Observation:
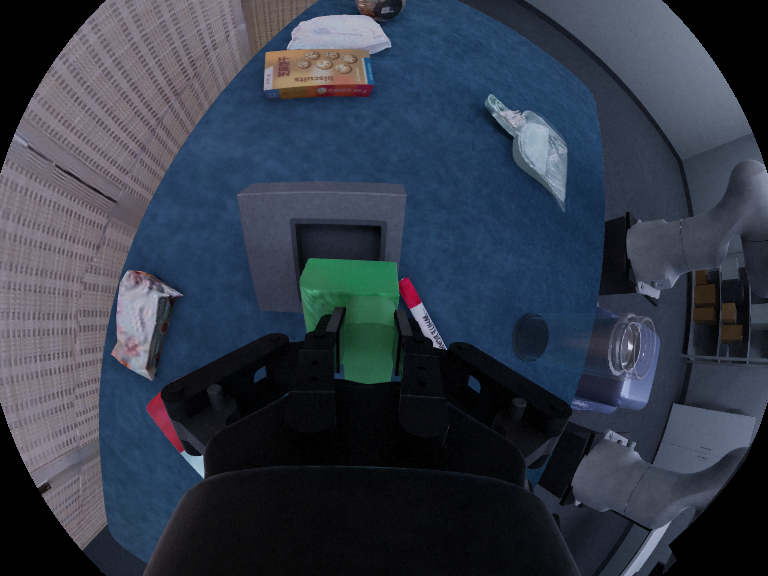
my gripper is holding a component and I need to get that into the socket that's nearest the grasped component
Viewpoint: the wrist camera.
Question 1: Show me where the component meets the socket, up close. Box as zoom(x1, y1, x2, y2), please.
zoom(210, 190, 430, 410)
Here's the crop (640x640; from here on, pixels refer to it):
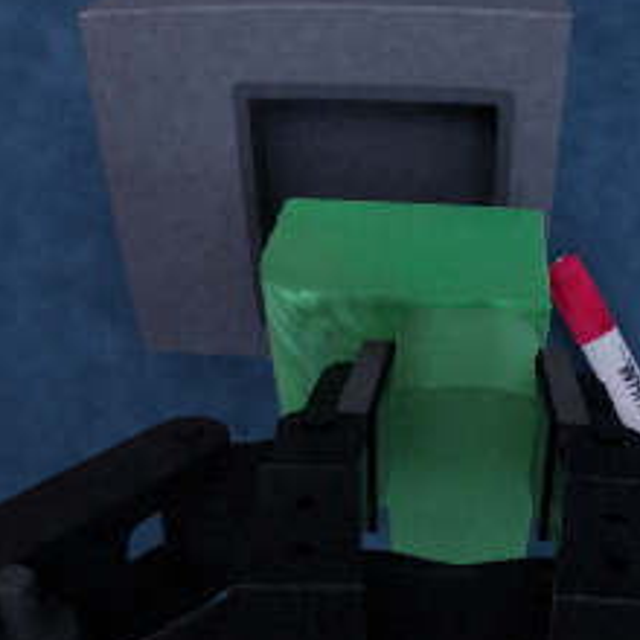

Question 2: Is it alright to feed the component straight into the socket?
Not yet. Shift the component 14 mm left and 12 mm closer to the camera. Then guide it straight in.

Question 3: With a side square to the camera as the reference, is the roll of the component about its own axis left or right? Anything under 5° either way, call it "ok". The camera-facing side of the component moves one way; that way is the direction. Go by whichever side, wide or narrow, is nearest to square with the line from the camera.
Left
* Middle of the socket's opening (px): (373, 218)
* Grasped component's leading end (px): (412, 312)
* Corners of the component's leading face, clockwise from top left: (284, 195), (543, 206), (521, 409), (307, 398)
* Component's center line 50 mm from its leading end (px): (394, 461)
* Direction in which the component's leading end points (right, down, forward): [-0.01, -0.58, 0.81]
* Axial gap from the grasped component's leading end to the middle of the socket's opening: 22 mm
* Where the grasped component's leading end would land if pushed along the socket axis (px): (417, 264)
